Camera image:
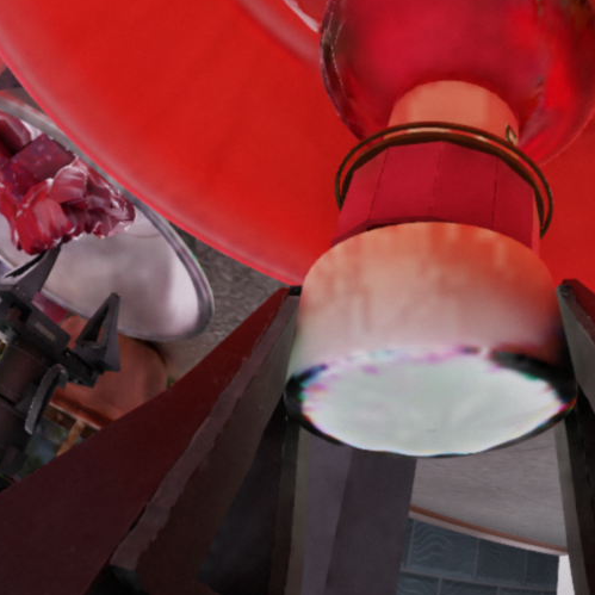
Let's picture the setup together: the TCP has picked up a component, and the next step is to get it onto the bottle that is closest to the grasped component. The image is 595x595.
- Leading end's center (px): (428, 303)
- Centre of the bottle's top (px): (430, 285)
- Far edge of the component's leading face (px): (419, 361)
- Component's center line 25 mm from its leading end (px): (431, 432)
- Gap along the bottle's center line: 4.1 mm
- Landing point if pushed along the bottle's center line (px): (431, 284)

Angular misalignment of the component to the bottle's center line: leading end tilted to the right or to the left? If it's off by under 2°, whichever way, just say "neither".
Left

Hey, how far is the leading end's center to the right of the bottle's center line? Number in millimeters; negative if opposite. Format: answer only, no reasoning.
0.2

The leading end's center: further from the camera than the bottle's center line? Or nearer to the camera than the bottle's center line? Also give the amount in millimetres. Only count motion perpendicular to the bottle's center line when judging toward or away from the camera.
Nearer, 0.3 mm

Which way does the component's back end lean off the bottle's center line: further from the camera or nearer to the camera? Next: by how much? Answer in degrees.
Nearer, 4°

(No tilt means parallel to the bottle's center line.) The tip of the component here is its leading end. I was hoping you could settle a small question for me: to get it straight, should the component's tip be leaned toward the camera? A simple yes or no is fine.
Yes
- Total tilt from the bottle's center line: 9°
